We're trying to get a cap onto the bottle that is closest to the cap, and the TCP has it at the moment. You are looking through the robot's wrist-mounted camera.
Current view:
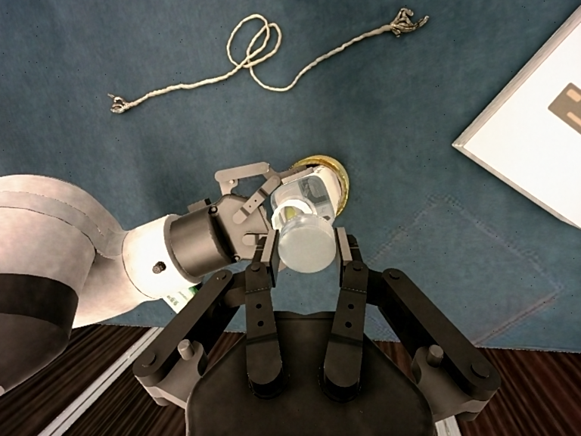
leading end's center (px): (307, 237)
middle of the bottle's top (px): (290, 222)
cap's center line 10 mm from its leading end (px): (306, 244)
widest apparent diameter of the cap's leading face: 54 px
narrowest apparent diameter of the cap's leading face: 45 px
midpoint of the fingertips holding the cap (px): (306, 242)
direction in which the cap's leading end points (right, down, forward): [0.08, -0.47, 0.88]
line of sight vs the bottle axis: 25 degrees
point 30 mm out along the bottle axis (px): (280, 235)
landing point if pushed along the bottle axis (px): (312, 225)
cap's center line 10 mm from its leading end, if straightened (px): (304, 242)
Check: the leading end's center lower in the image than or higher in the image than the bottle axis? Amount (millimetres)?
0.3 mm lower
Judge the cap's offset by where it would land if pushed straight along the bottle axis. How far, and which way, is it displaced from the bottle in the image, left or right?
19.5 mm right
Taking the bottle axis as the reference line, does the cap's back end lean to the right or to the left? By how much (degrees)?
10 degrees right
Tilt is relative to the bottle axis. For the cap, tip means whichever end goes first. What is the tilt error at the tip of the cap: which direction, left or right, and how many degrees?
Left, 10°
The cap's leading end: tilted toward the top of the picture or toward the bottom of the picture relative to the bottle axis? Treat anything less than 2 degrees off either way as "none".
up
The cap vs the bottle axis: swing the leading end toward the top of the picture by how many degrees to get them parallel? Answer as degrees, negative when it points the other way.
-10
